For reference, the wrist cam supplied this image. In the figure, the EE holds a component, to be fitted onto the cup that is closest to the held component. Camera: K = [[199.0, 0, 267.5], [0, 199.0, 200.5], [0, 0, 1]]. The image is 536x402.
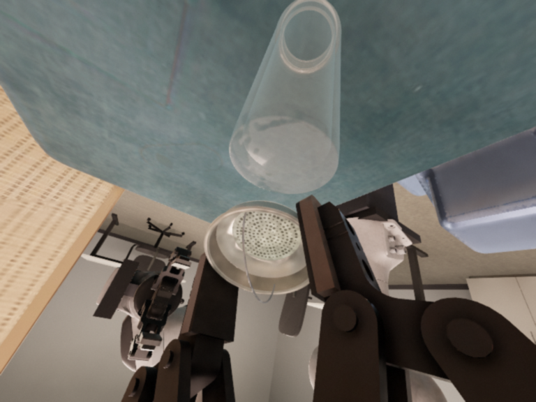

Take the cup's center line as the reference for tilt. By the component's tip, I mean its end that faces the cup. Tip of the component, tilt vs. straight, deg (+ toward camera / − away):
-28°
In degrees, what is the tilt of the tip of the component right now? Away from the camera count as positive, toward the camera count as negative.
+28°
